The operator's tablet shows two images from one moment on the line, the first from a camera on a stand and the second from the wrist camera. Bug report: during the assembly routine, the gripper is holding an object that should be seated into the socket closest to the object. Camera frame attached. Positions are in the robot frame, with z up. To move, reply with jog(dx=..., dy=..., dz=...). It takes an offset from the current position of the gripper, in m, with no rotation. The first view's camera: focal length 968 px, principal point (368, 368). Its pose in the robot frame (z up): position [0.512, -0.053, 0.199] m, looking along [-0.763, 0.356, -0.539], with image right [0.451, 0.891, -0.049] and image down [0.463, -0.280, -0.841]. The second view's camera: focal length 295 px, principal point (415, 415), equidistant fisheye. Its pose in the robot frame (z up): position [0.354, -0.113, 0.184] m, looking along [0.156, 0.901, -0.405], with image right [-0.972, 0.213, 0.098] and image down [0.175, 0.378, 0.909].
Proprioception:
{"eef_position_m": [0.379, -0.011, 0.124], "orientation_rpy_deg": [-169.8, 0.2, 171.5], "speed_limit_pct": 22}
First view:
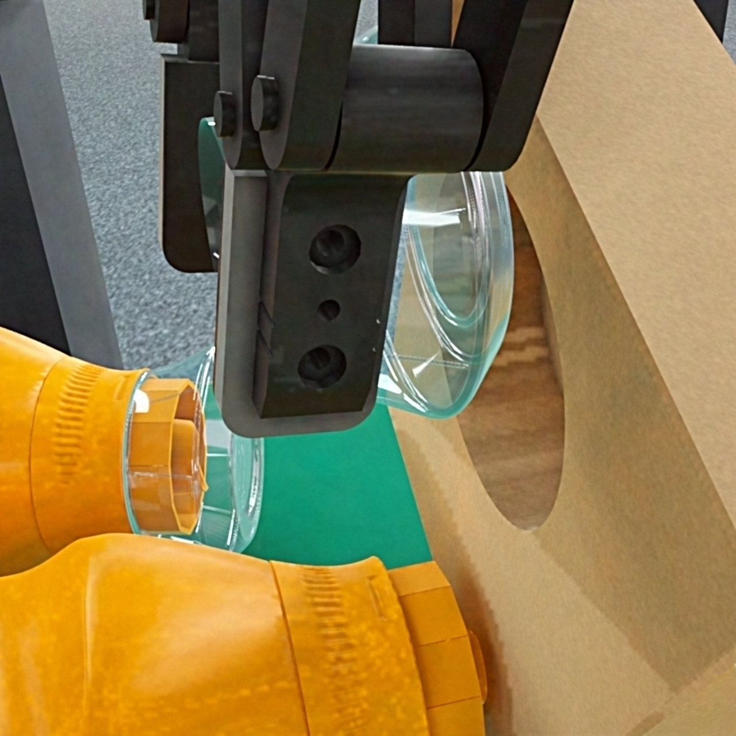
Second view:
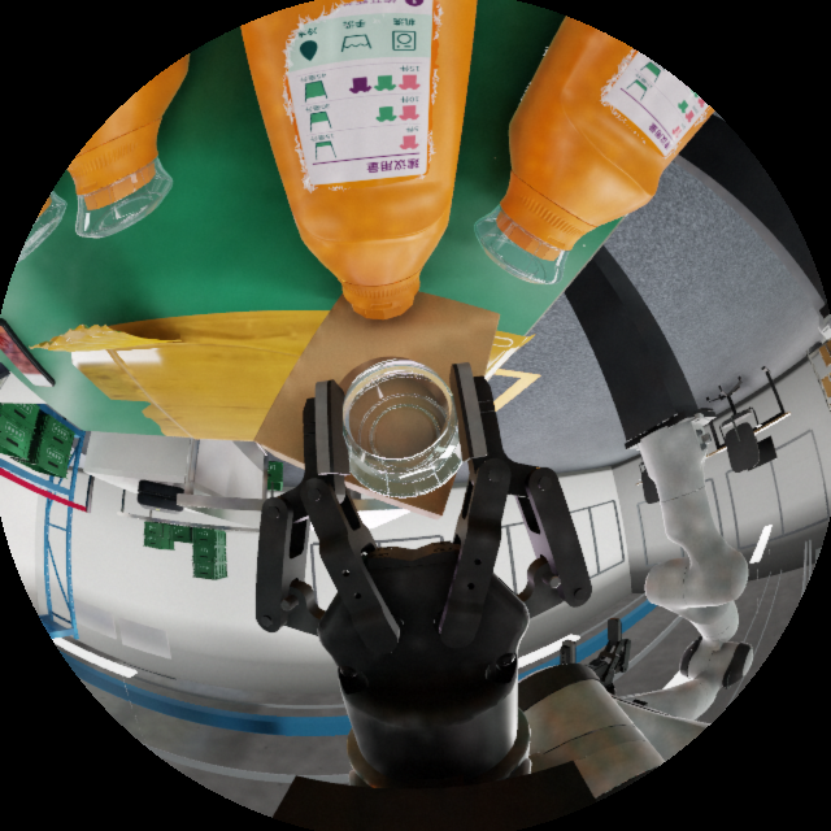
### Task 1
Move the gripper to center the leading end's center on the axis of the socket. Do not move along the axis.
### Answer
jog(dx=0.007, dy=-0.002, dz=-0.021)
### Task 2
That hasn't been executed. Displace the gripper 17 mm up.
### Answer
jog(dx=0.000, dy=0.000, dz=0.017)
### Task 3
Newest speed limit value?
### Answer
22%
